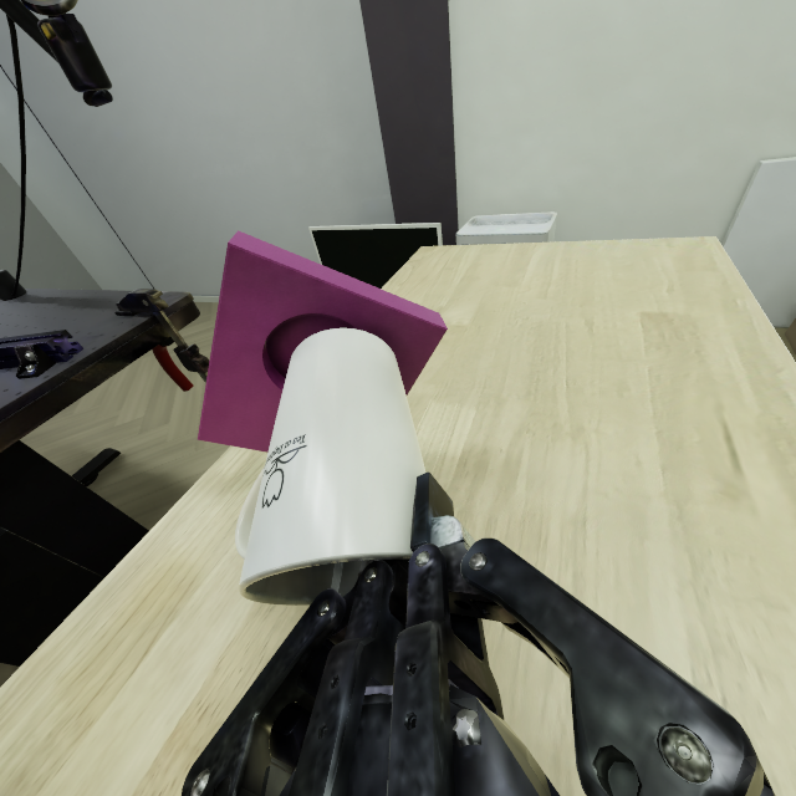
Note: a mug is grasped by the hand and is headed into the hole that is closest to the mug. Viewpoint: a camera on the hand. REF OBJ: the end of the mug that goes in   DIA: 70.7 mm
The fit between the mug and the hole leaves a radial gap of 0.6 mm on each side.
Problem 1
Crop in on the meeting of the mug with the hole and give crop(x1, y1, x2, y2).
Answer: crop(90, 280, 560, 750)
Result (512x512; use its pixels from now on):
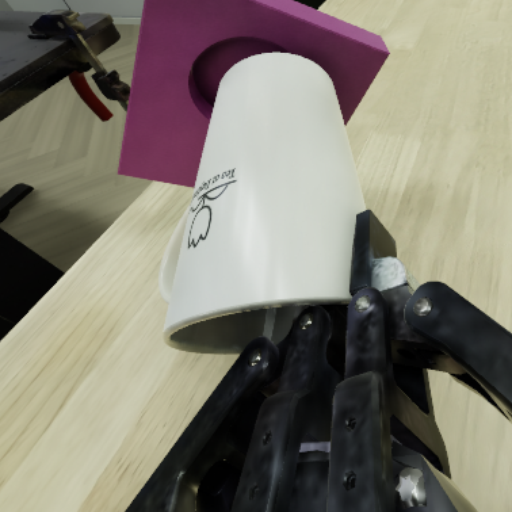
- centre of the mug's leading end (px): (278, 94)
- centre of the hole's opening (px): (249, 90)
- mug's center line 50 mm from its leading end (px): (278, 164)
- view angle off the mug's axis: 45.8 deg
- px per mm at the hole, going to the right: 1.7
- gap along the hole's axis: 9 mm
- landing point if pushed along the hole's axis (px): (278, 86)
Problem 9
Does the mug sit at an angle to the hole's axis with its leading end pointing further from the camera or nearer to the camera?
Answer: nearer
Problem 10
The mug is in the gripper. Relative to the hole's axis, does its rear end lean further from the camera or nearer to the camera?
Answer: further
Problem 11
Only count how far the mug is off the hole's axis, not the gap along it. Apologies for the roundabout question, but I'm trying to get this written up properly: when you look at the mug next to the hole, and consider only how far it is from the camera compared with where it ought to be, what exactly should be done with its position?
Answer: Move it farther from the camera
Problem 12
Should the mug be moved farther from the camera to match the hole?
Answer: Yes
